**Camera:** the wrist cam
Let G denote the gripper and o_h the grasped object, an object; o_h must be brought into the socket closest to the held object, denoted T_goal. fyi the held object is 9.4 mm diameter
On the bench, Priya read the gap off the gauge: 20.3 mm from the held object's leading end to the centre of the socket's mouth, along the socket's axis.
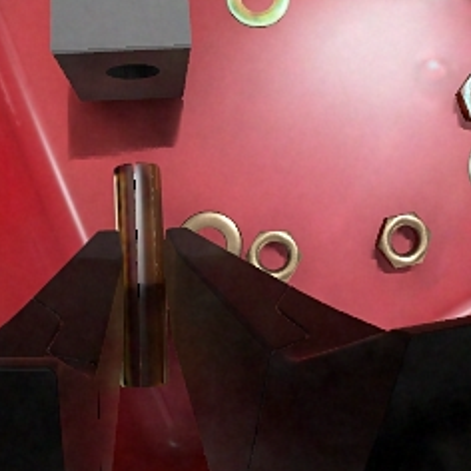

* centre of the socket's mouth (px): (132, 72)
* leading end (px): (136, 167)
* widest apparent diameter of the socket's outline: 55 px
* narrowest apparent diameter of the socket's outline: 15 px
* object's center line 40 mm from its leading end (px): (143, 371)
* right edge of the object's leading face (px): (160, 166)
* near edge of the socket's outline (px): (132, 64)
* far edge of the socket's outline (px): (133, 79)
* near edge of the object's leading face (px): (136, 162)
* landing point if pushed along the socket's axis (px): (133, 69)
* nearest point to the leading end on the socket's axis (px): (135, 168)
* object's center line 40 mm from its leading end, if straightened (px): (140, 367)

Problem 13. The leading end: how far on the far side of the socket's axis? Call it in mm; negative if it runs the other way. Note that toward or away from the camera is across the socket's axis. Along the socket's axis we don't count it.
-2.1

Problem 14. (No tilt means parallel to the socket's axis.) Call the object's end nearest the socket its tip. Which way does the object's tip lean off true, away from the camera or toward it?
Away
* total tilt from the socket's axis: 6.6°
